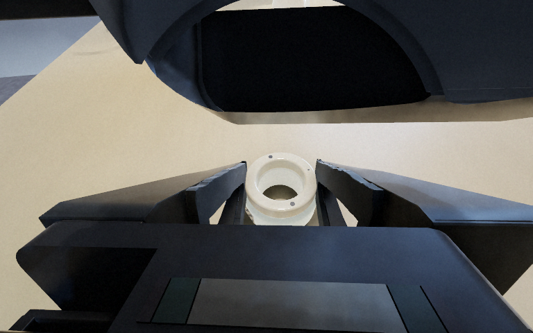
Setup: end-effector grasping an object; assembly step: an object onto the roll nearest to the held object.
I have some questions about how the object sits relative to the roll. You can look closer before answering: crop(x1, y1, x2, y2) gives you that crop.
crop(220, 130, 350, 260)
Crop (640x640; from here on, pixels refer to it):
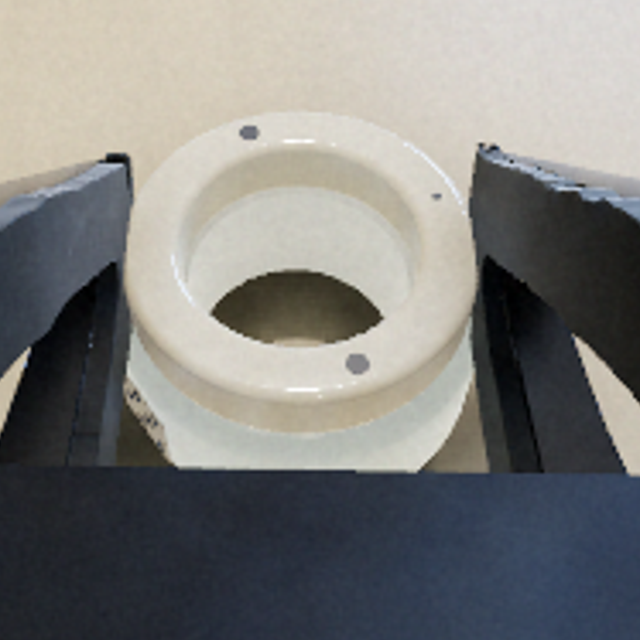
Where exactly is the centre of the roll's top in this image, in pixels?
(297, 280)
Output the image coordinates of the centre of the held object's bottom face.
(298, 279)
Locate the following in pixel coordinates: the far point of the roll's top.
(301, 140)
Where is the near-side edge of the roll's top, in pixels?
(292, 455)
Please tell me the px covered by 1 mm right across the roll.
8.5
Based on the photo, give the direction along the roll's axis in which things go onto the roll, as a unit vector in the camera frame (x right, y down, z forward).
[0.04, 0.63, 0.78]
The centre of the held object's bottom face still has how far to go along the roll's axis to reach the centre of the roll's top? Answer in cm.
0.28 cm
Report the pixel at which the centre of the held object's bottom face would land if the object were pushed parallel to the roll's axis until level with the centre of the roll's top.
(297, 293)
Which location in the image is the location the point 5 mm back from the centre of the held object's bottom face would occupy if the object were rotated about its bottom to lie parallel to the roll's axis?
(298, 255)
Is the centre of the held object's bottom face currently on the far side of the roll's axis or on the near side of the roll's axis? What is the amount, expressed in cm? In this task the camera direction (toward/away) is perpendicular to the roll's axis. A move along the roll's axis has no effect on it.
Near side, 0.18 cm
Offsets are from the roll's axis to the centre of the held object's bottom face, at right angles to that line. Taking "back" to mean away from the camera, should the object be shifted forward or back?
back
